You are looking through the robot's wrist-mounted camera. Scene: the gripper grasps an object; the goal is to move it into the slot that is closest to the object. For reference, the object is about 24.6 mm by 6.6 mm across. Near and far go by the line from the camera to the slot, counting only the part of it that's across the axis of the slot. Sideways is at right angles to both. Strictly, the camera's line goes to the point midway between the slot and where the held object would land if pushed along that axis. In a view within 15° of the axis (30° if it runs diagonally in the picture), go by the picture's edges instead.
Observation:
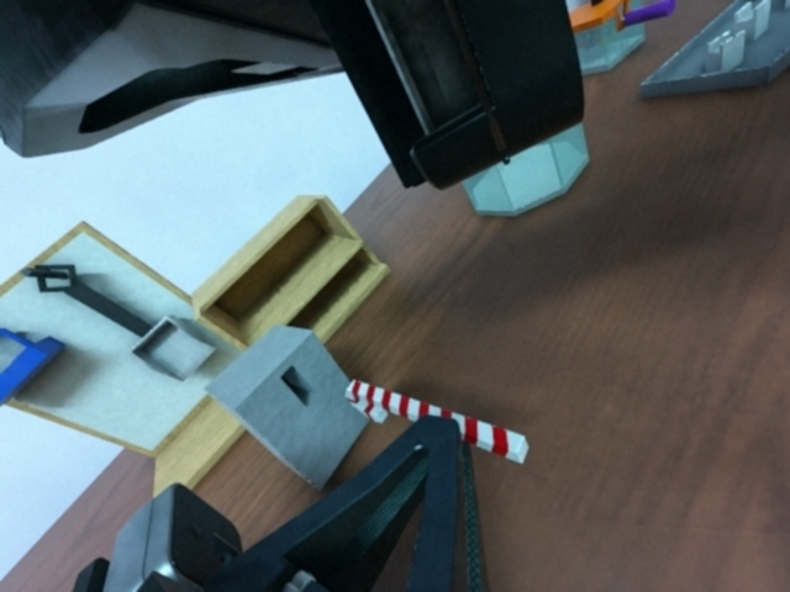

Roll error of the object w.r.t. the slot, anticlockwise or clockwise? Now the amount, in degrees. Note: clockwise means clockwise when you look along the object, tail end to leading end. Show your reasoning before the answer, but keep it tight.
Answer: Across its leading end, its midline runs from (348, 400) to (355, 390)
Matched to the slot, that would run from (348, 400) to (355, 390)
So it's rolled about 0°
So: 0 degrees

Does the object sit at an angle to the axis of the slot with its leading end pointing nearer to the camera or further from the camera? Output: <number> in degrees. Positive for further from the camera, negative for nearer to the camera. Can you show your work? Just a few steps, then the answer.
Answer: If it were straight, the object would be seen about 42° from end-on
It's seen about 41° from end-on
Its tail end leans 42 - 41 = 1° nearer to the camera, so its leading end points further from the camera
So: 1

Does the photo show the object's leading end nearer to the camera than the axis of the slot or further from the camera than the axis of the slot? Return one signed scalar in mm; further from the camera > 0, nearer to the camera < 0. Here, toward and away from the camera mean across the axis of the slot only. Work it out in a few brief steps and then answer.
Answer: Leading end at (351, 395), slot at (299, 386)
Gap along the axis ≈ 33.0 mm
Pushed straight in, it lands at (318, 383)
Its miss has a component of 16.4 px further from the camera
Scale that way ≈ 1.35 px/mm
Offset = 16.4 / 1.35 = 12.1 mm
So: 12.1
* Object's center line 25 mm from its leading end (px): (382, 407)
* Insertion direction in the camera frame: [-0.73, -0.01, 0.69]
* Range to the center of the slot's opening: 20.4 cm
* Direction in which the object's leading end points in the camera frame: [-0.71, -0.02, 0.70]
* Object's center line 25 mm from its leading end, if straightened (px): (383, 406)
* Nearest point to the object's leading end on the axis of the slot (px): (332, 399)
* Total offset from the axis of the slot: 13.3 mm
